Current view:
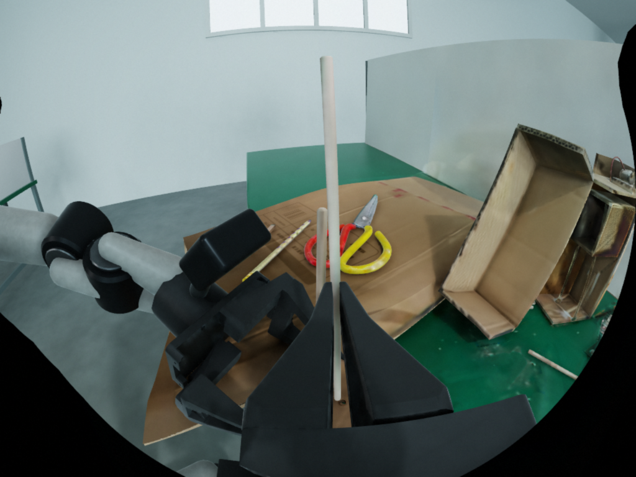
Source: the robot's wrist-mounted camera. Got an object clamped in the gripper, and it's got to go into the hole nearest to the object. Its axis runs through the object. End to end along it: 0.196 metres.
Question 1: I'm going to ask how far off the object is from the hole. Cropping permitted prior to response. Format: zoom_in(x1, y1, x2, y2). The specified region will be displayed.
zoom_in(290, 340, 390, 440)
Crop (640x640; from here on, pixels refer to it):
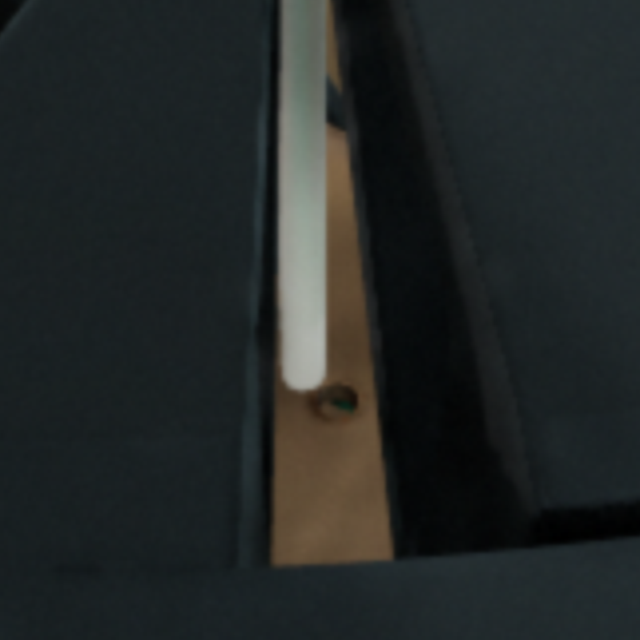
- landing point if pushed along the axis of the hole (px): (303, 386)
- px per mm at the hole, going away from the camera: 7.7
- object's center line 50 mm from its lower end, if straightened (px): (311, 103)
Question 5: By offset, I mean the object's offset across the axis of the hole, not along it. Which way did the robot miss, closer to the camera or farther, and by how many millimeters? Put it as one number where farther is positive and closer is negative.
+1.7 mm
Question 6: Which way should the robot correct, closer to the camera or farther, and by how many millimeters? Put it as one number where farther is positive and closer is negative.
-1.7 mm
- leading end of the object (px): (303, 375)
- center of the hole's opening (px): (337, 400)
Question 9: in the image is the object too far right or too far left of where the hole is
too far left
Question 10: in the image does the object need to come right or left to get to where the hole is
right
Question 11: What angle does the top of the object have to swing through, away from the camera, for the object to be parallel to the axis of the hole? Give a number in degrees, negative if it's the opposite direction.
0
